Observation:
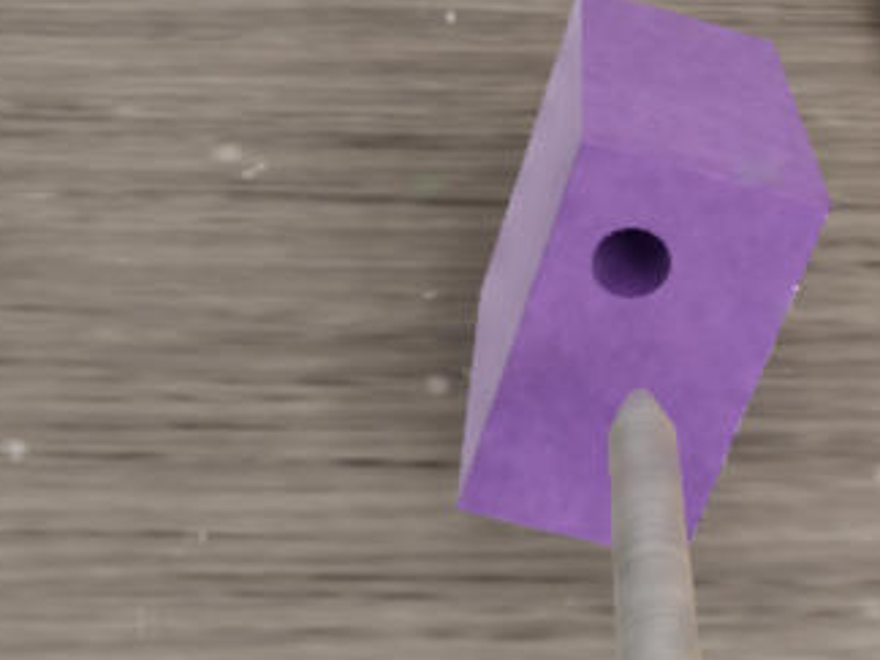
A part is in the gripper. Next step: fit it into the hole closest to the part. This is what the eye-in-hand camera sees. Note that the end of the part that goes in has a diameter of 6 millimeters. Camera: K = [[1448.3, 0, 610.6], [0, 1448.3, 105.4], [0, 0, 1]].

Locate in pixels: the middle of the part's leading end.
(639, 396)

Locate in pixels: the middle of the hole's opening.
(631, 263)

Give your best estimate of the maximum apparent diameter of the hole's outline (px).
80 px

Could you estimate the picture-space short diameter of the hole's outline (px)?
69 px

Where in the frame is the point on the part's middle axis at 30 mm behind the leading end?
(656, 635)

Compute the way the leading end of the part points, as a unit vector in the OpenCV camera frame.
[-0.03, -0.40, 0.92]

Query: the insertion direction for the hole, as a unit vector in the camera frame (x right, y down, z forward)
[-0.02, -0.39, 0.92]

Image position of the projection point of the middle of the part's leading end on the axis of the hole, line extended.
(638, 365)

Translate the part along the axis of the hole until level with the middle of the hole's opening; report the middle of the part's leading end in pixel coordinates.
(631, 291)

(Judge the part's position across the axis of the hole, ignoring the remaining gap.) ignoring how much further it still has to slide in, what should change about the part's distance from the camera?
make it closer

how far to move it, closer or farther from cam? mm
closer, 3 mm

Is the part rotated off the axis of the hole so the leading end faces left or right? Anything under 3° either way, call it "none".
none
